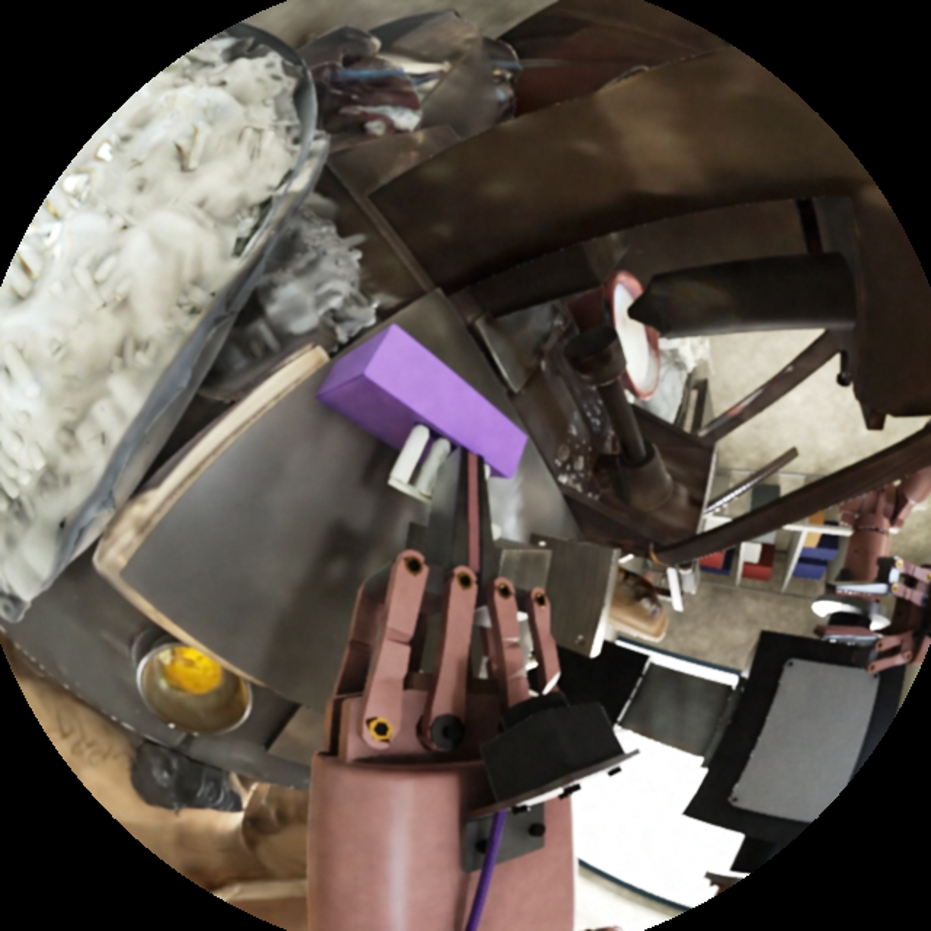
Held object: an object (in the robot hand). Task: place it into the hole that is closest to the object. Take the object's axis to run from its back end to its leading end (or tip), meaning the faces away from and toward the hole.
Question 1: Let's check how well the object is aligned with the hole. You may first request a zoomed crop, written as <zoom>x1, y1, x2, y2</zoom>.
<zoom>400, 360, 550, 510</zoom>
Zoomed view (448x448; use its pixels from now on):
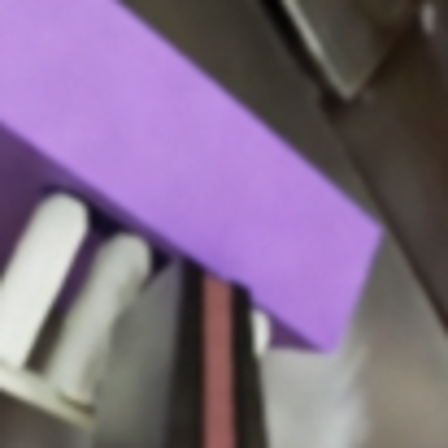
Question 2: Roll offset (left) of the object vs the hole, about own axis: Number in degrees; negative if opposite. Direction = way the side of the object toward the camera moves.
11
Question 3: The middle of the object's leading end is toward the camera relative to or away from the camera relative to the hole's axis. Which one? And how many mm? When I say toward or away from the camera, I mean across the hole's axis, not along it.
Can't tell exactly from this view: somewhere between 9.0 mm toward and 3.0 mm away. A closer look or another angle would help.
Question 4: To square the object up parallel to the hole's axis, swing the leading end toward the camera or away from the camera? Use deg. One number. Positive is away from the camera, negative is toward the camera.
0
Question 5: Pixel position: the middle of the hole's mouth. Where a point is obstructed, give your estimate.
(152, 257)
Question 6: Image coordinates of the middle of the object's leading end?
(163, 260)
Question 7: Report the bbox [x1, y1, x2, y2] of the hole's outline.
[40, 184, 252, 321]
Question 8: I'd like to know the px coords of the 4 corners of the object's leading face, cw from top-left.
(41, 195), (58, 189), (277, 322), (254, 323)
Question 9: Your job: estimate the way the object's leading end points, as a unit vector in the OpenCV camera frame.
[0.38, -0.89, 0.26]
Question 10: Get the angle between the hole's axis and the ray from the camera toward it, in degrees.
73 deg
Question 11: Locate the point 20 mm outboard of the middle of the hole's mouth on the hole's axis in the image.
(105, 361)
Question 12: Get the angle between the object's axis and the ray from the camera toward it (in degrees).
73 deg
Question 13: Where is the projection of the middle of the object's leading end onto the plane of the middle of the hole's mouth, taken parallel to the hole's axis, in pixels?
(164, 257)
